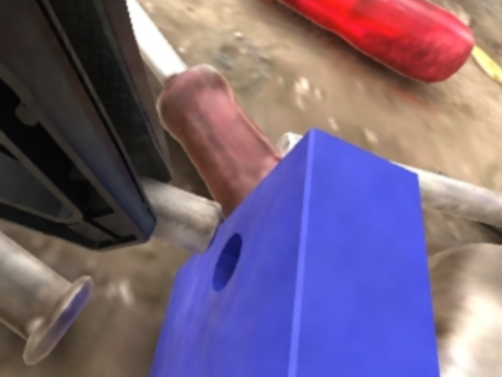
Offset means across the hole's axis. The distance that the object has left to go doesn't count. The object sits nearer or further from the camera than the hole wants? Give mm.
Nearer, 2.2 mm.

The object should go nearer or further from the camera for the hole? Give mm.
Further, 2.2 mm.

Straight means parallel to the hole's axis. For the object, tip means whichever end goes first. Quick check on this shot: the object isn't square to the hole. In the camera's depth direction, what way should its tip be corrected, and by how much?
Away from the camera, 2.6°

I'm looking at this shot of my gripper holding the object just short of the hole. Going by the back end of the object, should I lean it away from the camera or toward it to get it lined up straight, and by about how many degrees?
Toward the camera, 2.6°

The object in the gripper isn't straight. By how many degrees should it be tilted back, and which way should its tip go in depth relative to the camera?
2.6°, tip away from the camera

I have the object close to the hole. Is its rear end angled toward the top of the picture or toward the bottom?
Bottom

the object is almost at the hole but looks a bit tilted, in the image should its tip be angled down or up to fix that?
its tip should be angled down.

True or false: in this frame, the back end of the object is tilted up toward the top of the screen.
False

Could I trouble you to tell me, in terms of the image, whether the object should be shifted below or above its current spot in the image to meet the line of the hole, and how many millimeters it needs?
Below, 4.4 mm

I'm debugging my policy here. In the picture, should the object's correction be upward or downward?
Downward
